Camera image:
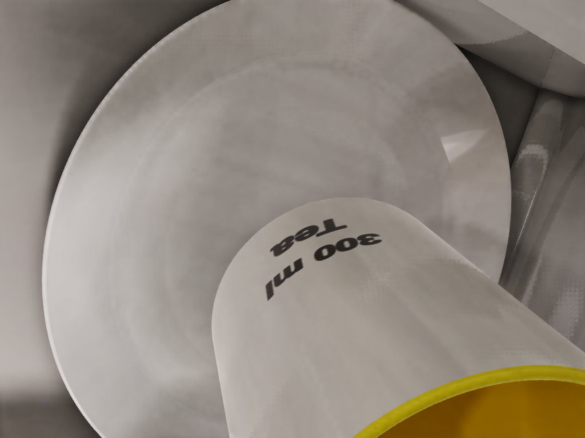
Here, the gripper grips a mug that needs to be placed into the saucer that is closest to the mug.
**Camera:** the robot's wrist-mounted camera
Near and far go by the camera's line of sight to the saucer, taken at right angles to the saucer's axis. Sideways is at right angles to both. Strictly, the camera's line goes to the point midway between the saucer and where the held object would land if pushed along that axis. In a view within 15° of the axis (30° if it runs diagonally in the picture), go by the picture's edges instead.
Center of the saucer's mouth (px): [322, 260]

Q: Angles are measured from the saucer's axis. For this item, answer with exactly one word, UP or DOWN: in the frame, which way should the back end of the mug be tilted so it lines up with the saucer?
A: UP
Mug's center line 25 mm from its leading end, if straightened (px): [380, 345]

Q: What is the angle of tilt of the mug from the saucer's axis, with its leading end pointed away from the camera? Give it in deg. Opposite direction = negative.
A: 9

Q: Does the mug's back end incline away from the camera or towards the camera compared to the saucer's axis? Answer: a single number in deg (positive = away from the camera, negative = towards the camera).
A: -9
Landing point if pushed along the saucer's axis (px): [296, 284]

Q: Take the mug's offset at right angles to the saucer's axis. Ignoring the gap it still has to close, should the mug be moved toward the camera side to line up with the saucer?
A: No

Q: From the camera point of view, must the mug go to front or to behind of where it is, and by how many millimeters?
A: To behind, 3.4 mm

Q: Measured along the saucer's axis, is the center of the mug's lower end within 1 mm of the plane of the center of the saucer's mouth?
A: No
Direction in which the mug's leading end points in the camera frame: [-0.22, -0.34, 0.92]
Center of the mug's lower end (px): [335, 312]
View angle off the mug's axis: 33°
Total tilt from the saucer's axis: 15°
